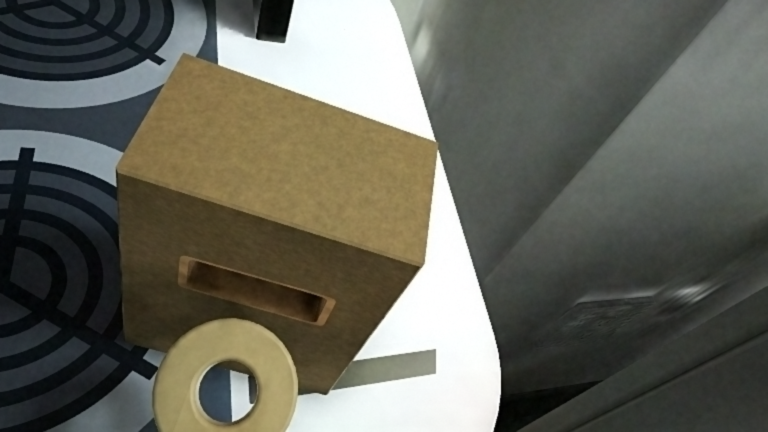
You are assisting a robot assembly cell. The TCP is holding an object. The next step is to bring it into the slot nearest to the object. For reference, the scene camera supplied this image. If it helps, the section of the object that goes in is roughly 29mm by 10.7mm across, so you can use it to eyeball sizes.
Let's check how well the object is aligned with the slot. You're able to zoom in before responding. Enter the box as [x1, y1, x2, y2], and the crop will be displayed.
[130, 122, 440, 432]
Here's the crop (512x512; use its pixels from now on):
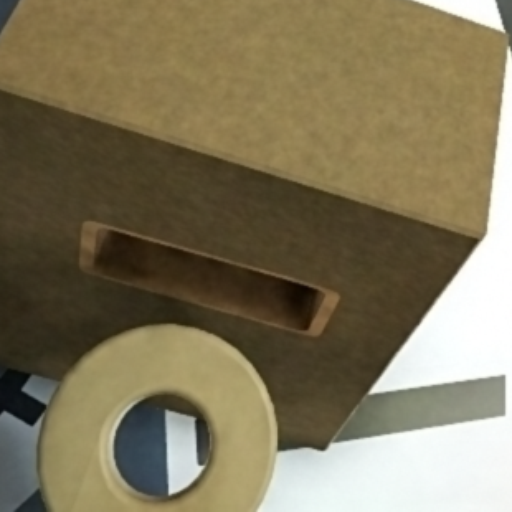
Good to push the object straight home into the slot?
Not yet. Swing the object's back end 22° toward the camera, pivoting on its leading end. Move the object 1.5 mm away from the camera. Then push it straight in.
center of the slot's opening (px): [208, 281]
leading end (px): [195, 329]
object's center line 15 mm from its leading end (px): [159, 445]
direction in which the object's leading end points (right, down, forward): [0.24, -0.93, 0.29]
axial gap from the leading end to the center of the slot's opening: 8.1 mm
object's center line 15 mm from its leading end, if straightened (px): [160, 438]
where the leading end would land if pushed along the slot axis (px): [211, 277]
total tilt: 22°
